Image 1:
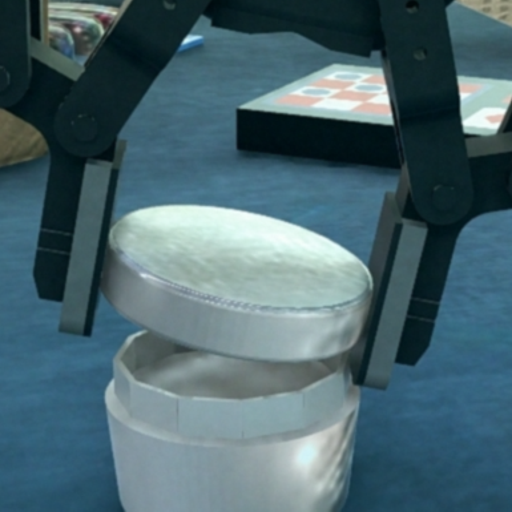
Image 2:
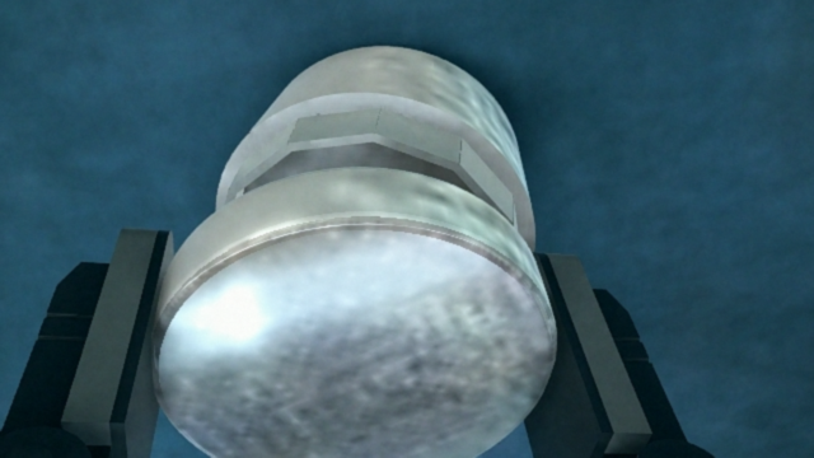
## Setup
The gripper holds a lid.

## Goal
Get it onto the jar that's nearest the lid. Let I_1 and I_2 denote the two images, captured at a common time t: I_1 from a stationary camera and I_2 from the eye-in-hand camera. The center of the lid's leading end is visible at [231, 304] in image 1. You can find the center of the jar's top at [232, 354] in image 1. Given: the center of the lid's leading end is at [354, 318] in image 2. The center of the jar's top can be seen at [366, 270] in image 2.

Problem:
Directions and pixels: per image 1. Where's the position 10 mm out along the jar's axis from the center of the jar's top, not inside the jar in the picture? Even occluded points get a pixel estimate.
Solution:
[232, 309]
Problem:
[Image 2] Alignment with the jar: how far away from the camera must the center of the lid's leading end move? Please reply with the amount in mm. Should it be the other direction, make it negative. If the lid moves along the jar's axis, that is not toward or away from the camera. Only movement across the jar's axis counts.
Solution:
-0.2
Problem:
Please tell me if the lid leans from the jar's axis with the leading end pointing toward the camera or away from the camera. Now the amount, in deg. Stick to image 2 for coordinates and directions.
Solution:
Toward, 1 degree
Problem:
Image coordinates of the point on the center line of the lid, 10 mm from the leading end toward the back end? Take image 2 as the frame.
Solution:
[357, 369]
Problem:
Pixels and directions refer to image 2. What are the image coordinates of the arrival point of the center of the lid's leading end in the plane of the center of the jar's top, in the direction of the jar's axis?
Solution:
[365, 271]
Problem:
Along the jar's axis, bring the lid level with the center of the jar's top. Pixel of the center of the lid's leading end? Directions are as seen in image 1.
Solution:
[232, 354]
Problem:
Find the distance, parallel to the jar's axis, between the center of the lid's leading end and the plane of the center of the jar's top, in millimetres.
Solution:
11.3 mm
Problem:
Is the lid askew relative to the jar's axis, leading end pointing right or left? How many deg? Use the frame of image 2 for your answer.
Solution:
Left, 12 degrees
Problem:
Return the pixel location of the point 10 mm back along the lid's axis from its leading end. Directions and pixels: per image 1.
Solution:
[240, 260]
